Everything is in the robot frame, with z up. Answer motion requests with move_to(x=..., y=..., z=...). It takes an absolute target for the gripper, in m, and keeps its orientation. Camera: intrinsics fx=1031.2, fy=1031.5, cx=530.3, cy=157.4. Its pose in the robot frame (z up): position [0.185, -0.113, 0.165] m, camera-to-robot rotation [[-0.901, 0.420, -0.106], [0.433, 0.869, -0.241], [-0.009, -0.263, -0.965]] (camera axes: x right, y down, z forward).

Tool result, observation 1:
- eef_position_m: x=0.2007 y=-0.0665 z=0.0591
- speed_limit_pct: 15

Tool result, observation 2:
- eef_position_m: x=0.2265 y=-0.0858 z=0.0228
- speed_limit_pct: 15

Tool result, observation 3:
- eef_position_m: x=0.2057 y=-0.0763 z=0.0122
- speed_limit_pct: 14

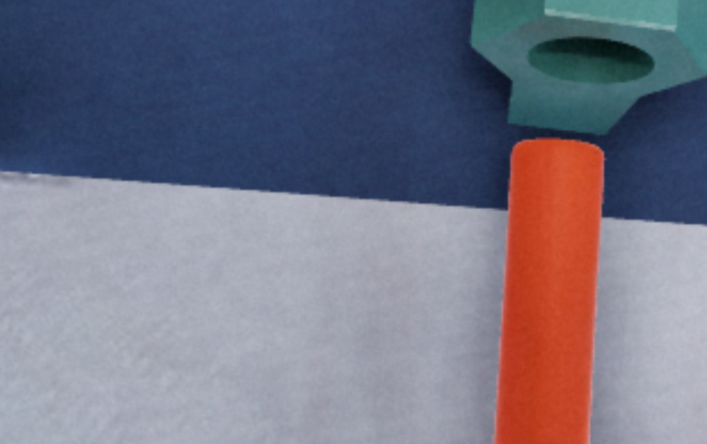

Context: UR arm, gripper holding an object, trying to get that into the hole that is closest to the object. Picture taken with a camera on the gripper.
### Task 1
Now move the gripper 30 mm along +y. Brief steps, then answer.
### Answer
Now at x=0.2057 y=-0.0763 z=0.0122
Move by x=0.0000 y=0.0300 z=0.0000
x: 0.2057 + 0.0000 = 0.2057
y: -0.0763 + 0.0300 = -0.0463
z: 0.0122 + 0.0000 = 0.0122
Answer: move_to(x=0.2057, y=-0.0463, z=0.0122)
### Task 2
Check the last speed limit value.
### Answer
14%
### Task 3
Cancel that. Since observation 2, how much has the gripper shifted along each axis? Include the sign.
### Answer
x=-0.0208 y=0.0095 z=-0.0106
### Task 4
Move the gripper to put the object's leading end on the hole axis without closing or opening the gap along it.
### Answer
move_to(x=0.2028, y=-0.0746, z=0.0175)
